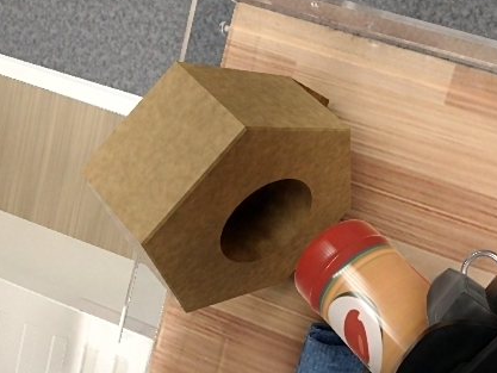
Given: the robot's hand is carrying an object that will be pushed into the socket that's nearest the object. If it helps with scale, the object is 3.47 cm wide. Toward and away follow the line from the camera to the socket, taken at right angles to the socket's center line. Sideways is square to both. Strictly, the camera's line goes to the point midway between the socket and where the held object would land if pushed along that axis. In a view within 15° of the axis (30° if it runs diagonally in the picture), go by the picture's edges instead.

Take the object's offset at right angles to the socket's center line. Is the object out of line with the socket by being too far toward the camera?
No
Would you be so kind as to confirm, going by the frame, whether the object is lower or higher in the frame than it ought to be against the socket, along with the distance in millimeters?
Higher, 7.4 mm
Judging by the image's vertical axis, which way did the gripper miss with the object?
Up
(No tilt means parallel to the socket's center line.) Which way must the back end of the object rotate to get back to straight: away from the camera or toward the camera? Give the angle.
Away from the camera, 5°
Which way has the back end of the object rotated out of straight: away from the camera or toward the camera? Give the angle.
Toward the camera, 5°
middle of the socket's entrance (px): (269, 222)
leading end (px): (331, 253)
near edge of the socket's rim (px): (244, 199)
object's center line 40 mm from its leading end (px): (406, 330)
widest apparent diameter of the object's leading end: 91 px
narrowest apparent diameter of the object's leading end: 47 px
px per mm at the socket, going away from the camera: 1.7
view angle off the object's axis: 59 deg
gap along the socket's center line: 20.4 mm
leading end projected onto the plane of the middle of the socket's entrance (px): (295, 218)
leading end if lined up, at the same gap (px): (306, 260)
